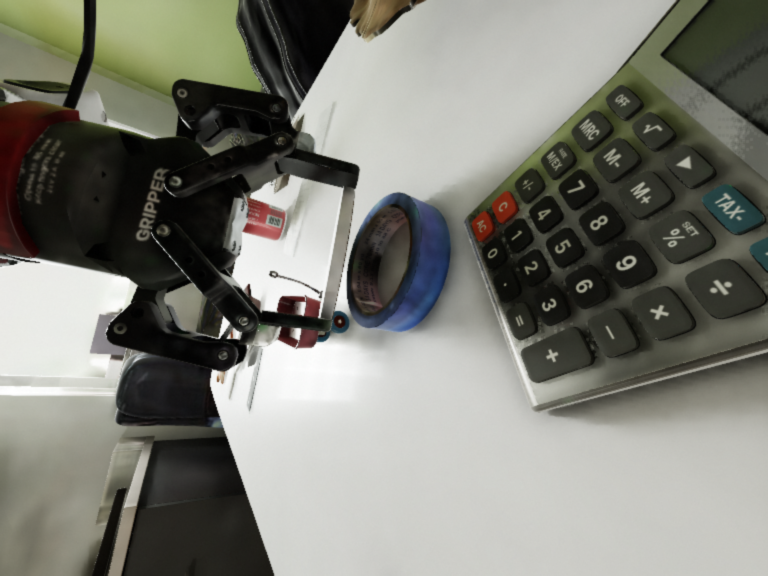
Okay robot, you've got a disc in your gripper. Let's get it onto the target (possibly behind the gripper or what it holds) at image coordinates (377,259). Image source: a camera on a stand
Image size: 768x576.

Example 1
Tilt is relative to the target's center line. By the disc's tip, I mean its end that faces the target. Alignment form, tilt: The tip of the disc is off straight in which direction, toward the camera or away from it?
The tip is off straight by 20° toward the camera.

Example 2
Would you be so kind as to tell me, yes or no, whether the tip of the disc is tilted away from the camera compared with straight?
No

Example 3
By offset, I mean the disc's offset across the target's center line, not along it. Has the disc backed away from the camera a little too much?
Yes

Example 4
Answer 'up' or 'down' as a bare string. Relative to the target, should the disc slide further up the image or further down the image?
up

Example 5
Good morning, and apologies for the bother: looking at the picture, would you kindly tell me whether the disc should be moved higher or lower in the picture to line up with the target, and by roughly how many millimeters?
Higher, by 7.7 mm

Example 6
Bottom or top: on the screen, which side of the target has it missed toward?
bottom

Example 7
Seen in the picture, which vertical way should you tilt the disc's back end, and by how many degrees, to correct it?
Up, 5°
